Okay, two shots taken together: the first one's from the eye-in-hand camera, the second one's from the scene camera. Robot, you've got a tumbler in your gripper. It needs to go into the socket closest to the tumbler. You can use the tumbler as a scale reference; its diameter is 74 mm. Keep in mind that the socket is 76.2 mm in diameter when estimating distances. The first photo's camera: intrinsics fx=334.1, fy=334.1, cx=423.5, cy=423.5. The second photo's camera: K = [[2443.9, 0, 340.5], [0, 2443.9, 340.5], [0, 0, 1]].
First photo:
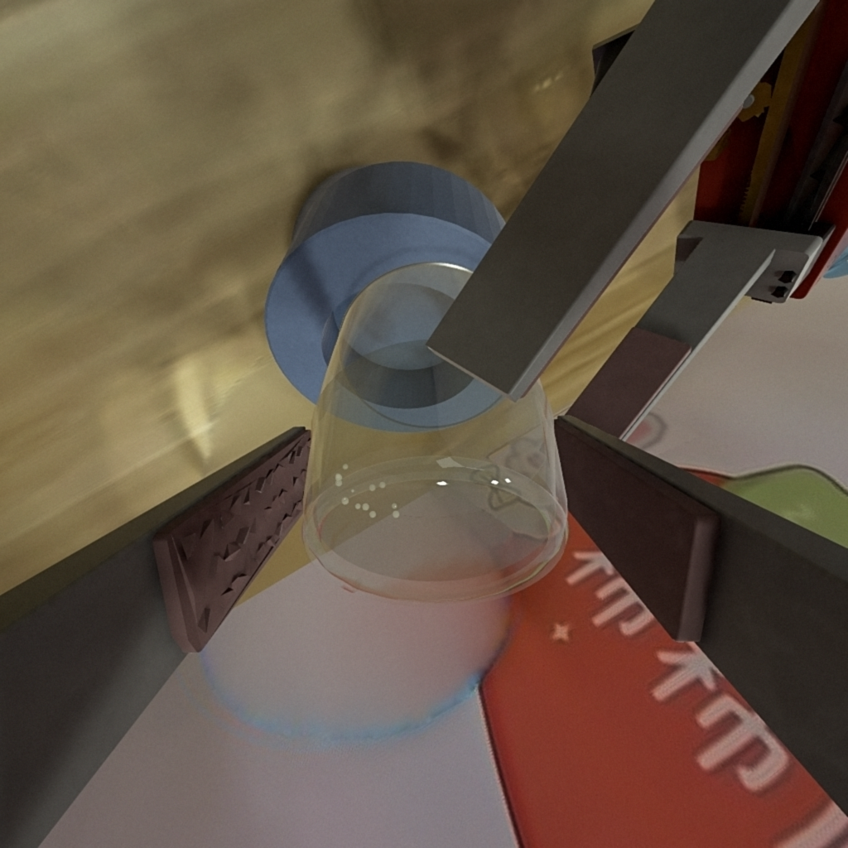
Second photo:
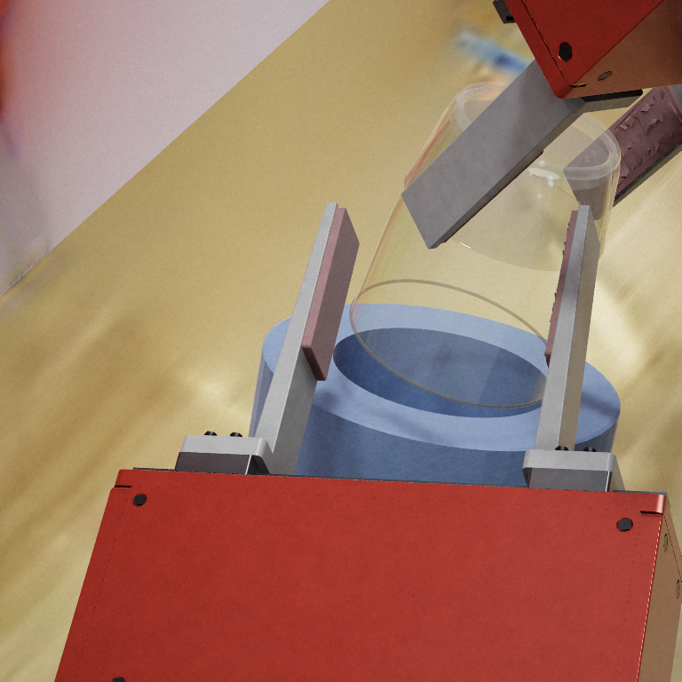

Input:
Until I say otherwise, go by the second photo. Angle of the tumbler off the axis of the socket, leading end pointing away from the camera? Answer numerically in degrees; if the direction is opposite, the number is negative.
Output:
9
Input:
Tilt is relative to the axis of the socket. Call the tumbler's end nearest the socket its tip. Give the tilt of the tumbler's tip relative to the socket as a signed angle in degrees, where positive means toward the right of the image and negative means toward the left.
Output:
-9°
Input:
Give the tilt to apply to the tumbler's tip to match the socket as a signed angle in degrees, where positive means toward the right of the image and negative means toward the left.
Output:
+9°
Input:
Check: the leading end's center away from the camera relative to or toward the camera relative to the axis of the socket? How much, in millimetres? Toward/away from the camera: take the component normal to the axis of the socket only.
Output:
19.9 mm toward
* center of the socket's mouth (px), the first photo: (403, 357)
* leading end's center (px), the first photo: (430, 359)
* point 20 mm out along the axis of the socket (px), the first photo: (401, 388)
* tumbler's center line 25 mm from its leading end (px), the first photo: (430, 394)
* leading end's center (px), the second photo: (454, 343)
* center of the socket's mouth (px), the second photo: (442, 371)
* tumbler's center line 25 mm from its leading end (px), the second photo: (478, 281)
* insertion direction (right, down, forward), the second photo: [-0.16, 0.92, 0.36]
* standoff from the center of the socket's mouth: 18.6 mm
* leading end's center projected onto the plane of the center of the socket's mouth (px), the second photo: (445, 393)
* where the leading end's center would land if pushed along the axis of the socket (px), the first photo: (429, 330)
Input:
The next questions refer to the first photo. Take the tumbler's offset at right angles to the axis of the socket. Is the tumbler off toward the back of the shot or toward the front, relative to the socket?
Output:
Toward the front
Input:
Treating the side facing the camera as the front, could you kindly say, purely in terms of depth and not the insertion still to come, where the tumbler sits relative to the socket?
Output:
In front of it
